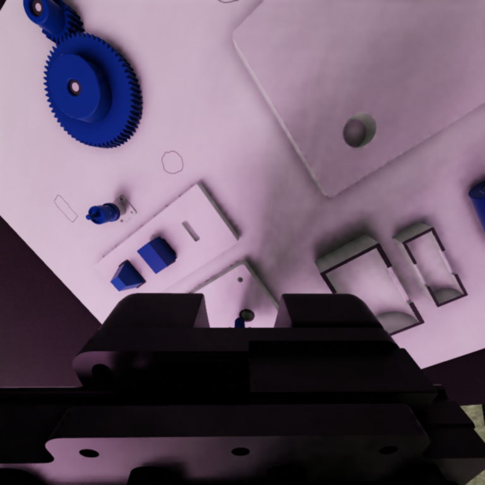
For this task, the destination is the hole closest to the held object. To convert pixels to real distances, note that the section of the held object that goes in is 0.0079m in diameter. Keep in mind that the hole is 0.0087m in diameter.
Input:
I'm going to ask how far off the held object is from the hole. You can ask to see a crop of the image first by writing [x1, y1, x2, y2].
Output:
[190, 280, 290, 380]
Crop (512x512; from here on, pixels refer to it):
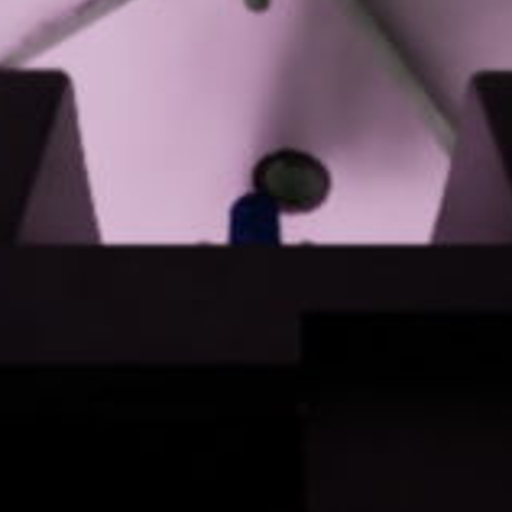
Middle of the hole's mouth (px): [291, 182]
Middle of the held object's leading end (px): [254, 215]
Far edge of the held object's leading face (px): [250, 238]
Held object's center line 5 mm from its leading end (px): [254, 231]
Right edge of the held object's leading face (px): [279, 219]
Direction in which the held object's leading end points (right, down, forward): [-0.02, -0.12, 0.99]
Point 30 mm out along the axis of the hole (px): [264, 324]
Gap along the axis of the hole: 4.0 mm
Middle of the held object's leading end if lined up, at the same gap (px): [288, 198]
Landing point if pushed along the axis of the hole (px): [258, 198]
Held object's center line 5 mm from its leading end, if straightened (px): [249, 236]

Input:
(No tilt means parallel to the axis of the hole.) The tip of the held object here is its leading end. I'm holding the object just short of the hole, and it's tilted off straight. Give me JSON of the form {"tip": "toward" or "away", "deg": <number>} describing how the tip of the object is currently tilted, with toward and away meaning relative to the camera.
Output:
{"tip": "away", "deg": 12}

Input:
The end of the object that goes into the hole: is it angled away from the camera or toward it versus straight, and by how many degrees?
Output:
Away from the camera, 12°

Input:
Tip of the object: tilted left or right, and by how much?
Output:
Left by 7°

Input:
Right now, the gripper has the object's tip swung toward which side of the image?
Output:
Left

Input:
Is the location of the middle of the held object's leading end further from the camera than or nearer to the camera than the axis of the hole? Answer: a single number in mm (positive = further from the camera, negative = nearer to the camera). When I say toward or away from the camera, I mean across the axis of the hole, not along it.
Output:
4.4

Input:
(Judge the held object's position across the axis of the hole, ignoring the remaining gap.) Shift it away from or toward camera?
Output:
Toward
